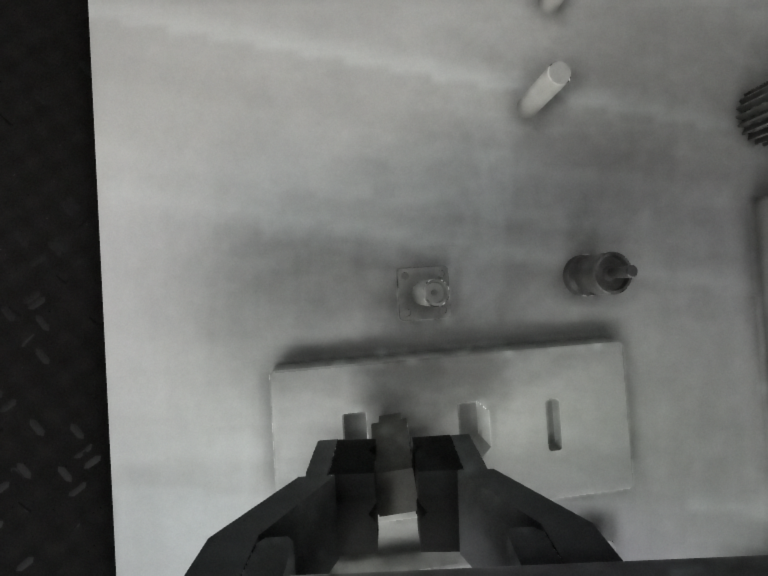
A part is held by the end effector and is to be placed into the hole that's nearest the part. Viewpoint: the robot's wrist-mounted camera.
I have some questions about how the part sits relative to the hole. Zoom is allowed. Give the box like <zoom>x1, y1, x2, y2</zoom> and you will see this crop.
<zoom>300, 370, 470, 540</zoom>
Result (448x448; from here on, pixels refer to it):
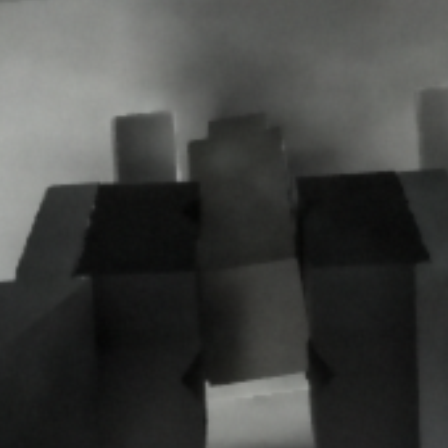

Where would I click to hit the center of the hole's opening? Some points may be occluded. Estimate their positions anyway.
[148, 197]

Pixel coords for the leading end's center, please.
[250, 195]

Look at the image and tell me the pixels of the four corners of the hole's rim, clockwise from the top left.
[111, 116], [176, 110], [186, 278], [120, 286]

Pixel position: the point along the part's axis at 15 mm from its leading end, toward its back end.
[251, 260]

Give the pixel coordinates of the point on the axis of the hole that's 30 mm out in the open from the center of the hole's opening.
[157, 358]

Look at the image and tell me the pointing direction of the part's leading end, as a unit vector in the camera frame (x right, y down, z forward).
[0.02, 0.04, 1.00]

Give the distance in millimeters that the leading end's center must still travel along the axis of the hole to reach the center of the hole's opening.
1.9 mm

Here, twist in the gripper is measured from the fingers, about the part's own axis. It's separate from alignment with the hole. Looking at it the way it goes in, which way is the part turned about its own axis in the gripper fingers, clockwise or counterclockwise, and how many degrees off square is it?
7° counterclockwise

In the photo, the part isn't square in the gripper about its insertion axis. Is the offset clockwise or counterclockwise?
Counterclockwise

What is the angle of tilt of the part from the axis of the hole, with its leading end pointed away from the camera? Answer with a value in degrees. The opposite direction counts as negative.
2

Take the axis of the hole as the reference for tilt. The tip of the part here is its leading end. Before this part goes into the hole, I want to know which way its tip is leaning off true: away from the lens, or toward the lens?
Away from the lens

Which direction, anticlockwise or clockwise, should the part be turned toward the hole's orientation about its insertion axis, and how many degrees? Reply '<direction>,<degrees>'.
clockwise,6

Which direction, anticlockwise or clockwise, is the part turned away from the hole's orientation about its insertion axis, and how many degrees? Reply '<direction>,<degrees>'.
anticlockwise,6

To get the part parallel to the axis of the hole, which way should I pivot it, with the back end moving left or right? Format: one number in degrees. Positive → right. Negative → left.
7

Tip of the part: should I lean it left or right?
Left.
